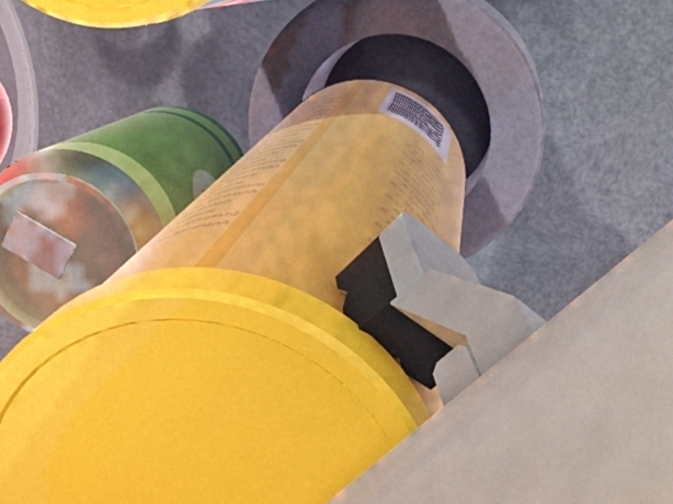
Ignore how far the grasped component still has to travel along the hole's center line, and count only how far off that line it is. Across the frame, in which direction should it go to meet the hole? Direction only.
right
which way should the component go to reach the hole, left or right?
right
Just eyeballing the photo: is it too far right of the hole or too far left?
It's too far left.
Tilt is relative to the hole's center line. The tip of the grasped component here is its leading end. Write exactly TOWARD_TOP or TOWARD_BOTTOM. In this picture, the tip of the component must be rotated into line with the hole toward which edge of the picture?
TOWARD_BOTTOM
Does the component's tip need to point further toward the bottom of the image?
Yes
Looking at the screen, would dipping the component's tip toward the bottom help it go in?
Yes
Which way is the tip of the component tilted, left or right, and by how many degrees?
Left, 3 degrees
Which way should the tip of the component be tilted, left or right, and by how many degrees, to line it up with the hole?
Right, 3 degrees
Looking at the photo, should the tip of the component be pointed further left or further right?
It should be pointed further right.
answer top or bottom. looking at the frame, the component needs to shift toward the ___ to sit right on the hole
top
